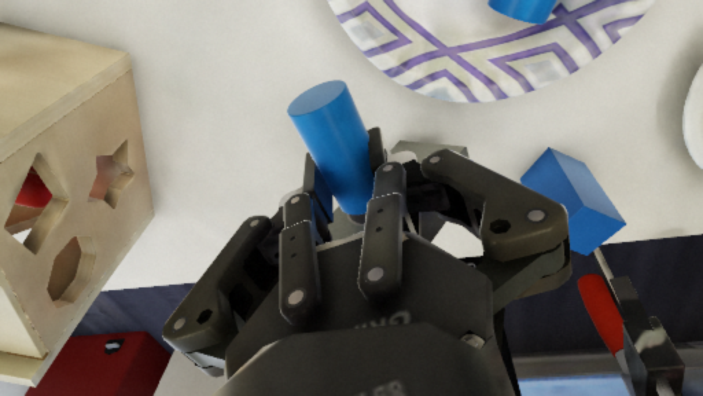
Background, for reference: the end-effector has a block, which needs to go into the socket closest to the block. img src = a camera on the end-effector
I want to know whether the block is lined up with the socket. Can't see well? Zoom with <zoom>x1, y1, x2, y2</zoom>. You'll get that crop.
<zoom>230, 80, 460, 310</zoom>
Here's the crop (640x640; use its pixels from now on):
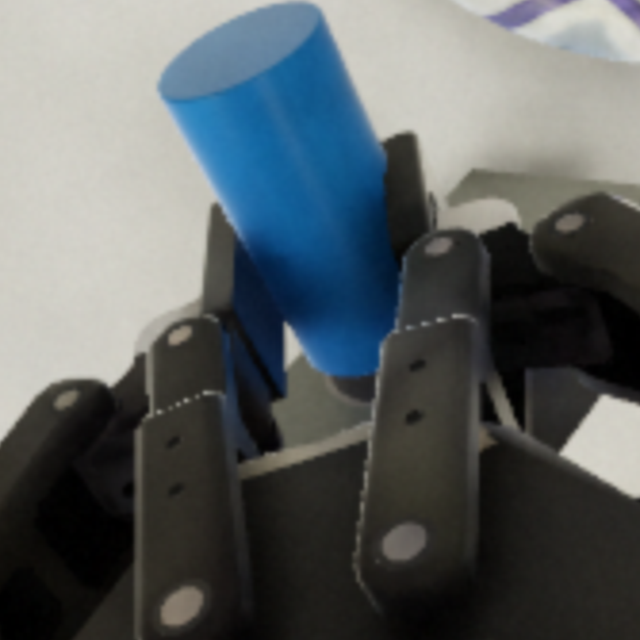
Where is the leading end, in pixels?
(375, 323)
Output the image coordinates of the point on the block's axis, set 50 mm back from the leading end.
(264, 101)
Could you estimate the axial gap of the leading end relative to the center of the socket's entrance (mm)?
11.0 mm
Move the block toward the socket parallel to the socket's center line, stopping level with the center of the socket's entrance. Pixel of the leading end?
(395, 364)
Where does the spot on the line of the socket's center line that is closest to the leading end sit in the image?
(380, 306)
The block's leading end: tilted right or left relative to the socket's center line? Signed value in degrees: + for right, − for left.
1
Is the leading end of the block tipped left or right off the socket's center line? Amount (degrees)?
Right, 1°
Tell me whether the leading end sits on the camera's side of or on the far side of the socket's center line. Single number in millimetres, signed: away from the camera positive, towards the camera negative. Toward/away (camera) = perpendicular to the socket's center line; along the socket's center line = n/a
-4.5
